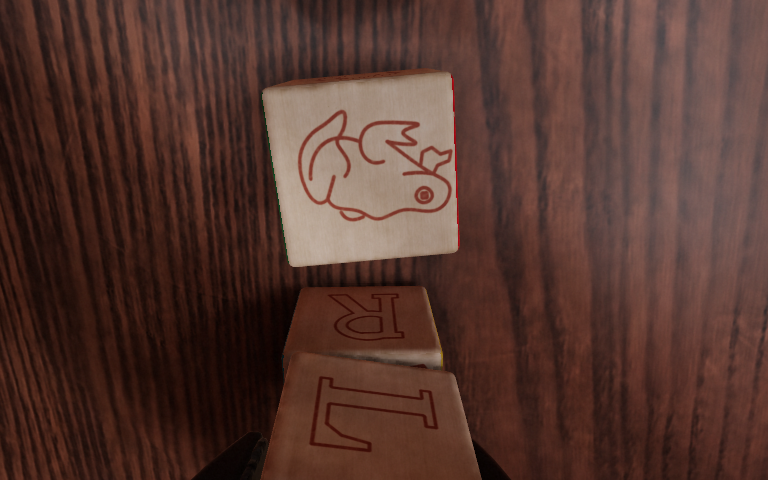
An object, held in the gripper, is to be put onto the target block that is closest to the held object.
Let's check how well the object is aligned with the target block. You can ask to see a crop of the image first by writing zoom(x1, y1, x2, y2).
zoom(230, 160, 550, 480)
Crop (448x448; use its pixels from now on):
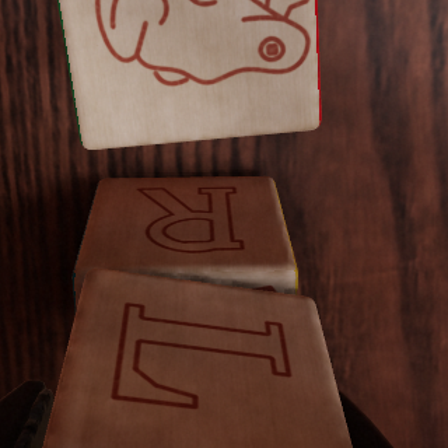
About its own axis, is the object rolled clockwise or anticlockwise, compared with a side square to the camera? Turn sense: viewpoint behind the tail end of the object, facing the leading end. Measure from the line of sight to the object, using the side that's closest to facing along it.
clockwise
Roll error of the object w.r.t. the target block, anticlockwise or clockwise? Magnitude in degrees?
clockwise, 10.1°
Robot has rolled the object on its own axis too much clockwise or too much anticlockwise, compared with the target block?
clockwise
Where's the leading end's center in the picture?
(184, 369)
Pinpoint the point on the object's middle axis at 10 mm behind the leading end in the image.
(183, 426)
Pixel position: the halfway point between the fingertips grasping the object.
(177, 442)
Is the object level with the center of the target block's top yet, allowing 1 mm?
yes
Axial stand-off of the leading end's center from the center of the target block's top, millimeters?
0.4 mm
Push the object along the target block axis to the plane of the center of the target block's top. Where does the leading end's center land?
(184, 367)
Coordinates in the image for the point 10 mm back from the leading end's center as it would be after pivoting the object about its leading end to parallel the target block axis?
(183, 424)
